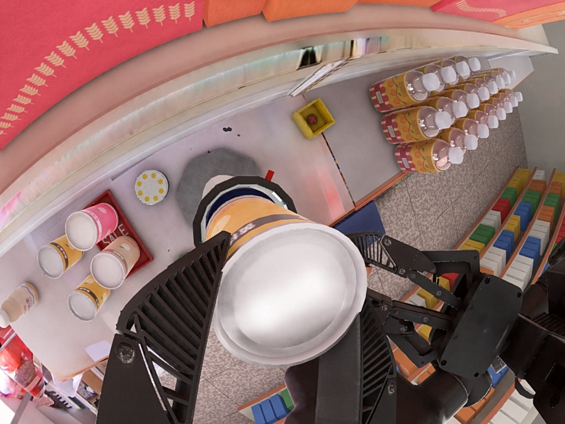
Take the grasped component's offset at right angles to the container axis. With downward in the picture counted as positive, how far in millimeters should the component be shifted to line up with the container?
-4.7 mm
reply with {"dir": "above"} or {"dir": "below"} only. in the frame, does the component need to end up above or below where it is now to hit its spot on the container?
{"dir": "above"}
